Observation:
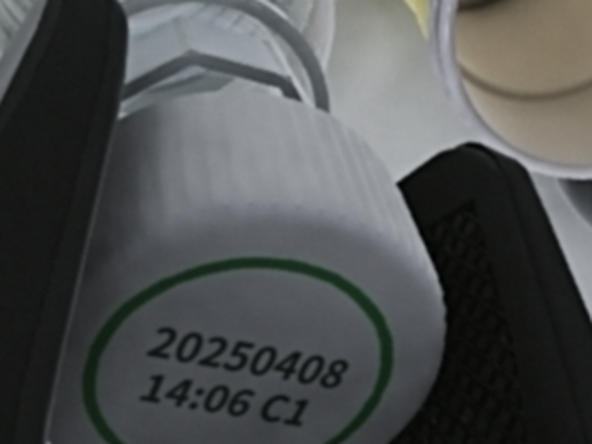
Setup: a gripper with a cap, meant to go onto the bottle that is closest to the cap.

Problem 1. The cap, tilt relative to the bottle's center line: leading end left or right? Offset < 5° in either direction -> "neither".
neither
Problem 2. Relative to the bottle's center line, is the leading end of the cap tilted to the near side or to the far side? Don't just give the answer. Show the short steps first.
Leading end at (216, 250)
10 mm back along its center line: (232, 336)
If it were straight, that would be at (236, 318)
The difference has a component of 16.5 px to the far side
At about 11.18 px/mm, that's 16.5 / 11.18 = 1.5 mm
Its back end leans asin(1.5 / 10) = 9° that way, so its leading end points to the near side
=> Near side
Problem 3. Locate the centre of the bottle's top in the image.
(203, 180)
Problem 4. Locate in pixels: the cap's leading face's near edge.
(167, 95)
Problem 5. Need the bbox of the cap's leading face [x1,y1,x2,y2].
[24, 87, 401, 384]
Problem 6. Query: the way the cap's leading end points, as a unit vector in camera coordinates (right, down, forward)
[-0.12, -0.54, 0.84]
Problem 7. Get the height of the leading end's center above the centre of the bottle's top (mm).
13.3 mm
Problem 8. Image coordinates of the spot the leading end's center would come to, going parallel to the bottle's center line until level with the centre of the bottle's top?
(196, 180)
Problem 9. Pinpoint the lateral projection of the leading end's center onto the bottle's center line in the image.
(224, 250)
